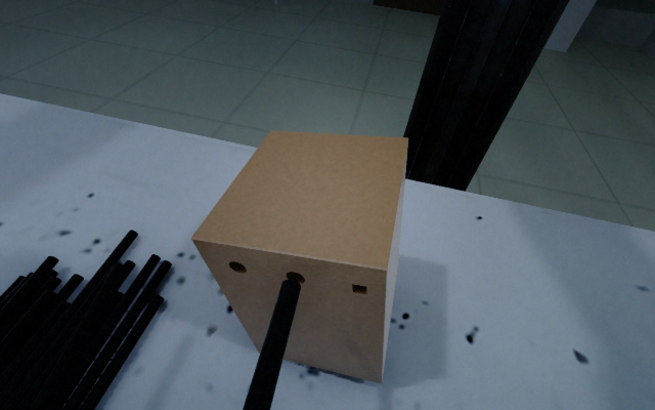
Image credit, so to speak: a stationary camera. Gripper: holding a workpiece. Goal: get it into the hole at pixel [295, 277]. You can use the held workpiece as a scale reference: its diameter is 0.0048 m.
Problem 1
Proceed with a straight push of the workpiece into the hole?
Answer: No. Swing the workpiece's rear end 5° left and 7° to the far side, pivoting on its leading end. Move the workpiece 6.9 mm to the far side. Then guide it straight in.
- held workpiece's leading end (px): [291, 285]
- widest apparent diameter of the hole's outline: 20 px
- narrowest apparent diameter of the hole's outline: 10 px
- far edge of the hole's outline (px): [293, 282]
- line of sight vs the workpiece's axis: 55°
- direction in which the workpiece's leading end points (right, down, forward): [0.15, -0.63, 0.77]
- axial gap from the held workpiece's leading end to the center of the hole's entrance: 6.3 mm
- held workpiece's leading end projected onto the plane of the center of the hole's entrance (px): [299, 264]
